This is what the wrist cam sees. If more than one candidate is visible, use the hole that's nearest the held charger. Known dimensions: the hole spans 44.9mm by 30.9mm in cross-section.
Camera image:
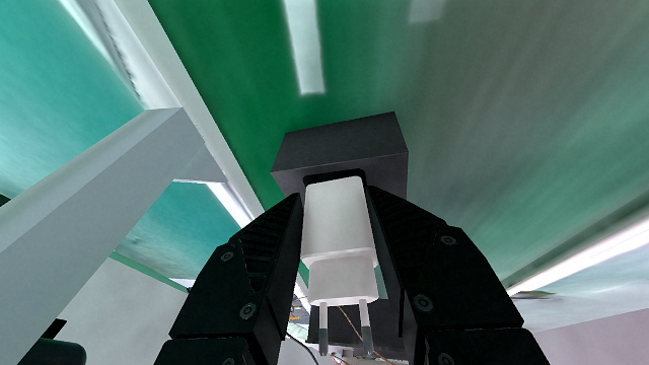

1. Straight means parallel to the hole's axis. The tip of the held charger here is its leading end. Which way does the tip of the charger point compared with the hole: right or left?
Left
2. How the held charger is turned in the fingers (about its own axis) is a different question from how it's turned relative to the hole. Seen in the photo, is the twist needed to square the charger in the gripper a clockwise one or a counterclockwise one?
It's a clockwise twist.
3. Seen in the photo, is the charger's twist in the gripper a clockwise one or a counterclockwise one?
It's a counterclockwise twist.
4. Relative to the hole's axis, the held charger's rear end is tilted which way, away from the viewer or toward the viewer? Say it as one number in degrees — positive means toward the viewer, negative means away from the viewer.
+2
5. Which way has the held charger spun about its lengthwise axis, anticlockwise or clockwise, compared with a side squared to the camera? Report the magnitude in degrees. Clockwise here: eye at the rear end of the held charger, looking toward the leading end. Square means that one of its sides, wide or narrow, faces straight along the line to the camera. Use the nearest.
anticlockwise, 10 degrees
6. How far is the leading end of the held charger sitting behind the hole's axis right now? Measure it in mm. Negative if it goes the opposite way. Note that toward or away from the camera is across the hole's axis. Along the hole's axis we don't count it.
0.0
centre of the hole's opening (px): (335, 187)
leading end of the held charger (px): (335, 191)
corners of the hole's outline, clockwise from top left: (300, 176), (364, 167), (369, 197), (313, 202)
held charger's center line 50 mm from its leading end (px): (339, 259)
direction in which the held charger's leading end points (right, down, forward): [-0.01, -0.71, 0.71]
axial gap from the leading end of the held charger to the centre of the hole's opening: 4.1 mm
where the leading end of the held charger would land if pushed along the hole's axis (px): (335, 187)
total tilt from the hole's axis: 5 degrees
